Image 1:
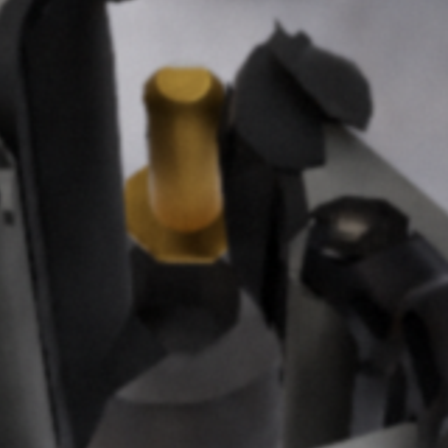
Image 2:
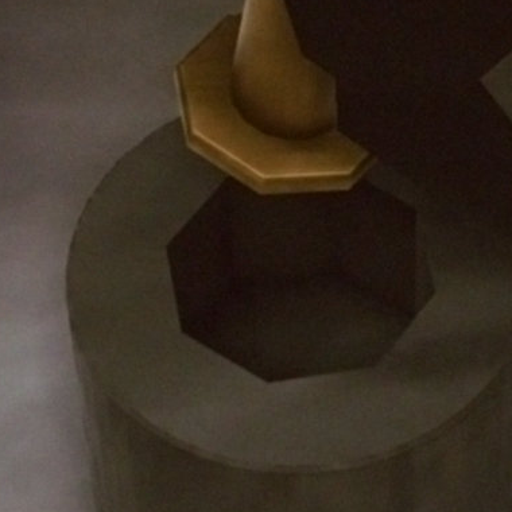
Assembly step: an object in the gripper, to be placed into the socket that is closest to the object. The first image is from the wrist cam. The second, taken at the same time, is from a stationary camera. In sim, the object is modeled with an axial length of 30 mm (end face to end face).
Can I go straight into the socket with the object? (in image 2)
No. Tilt the object's upper end 10° to the left, pivoting on its lower end. Move the object 2.5 mm toward the viewer. Then push it straight in.
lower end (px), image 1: [186, 210]
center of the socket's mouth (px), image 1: [169, 295]
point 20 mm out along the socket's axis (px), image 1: [168, 209]
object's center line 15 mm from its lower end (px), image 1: [185, 149]
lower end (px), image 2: [285, 109]
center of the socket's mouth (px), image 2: [299, 269]
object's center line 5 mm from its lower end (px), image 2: [293, 72]
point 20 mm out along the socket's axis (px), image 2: [294, 131]
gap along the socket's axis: 19.6 mm
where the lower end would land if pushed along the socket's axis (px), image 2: [291, 246]
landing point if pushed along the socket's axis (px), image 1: [186, 293]
